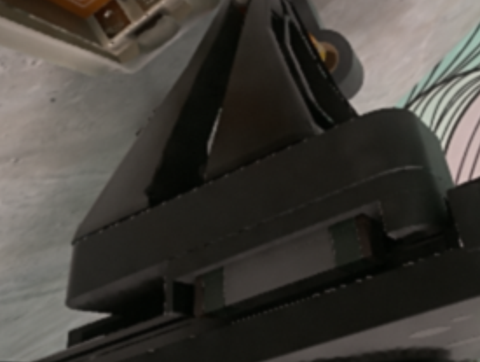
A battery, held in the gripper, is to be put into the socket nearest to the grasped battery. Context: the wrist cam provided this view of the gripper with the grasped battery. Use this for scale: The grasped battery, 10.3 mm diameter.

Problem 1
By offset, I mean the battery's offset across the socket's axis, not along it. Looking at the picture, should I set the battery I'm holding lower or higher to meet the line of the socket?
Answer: higher
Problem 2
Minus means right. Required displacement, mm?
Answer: -1.6 mm
